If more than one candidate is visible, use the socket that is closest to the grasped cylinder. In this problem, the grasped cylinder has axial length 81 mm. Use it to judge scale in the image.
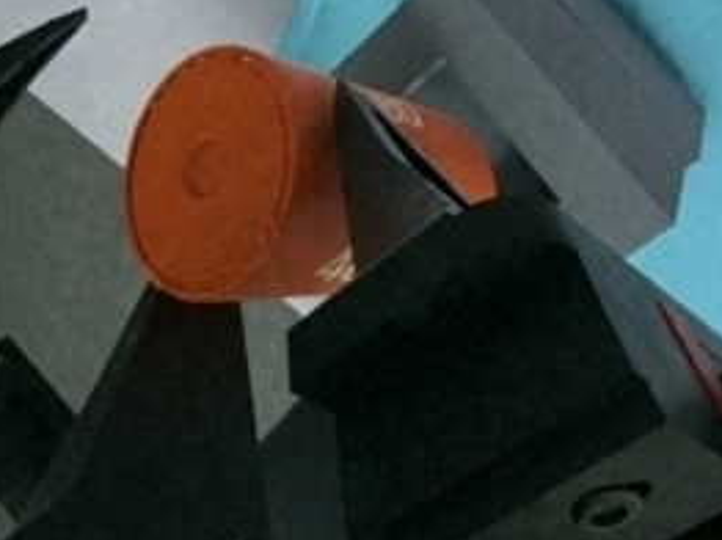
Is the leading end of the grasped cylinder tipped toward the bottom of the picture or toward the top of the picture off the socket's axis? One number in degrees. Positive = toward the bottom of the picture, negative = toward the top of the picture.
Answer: 20
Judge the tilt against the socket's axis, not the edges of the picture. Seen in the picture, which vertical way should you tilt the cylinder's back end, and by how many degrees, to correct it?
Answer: Down, 20°
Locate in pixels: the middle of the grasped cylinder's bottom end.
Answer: (417, 195)
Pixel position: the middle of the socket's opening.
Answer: (438, 176)
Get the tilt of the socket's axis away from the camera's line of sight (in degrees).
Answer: 27
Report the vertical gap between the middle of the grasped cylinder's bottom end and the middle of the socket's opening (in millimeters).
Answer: 17.2
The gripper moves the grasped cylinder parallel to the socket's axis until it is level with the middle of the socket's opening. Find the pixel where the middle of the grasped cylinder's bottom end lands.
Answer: (439, 177)
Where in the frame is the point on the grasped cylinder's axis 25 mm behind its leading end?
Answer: (366, 188)
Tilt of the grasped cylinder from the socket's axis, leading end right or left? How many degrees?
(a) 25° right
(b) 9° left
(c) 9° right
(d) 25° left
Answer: c
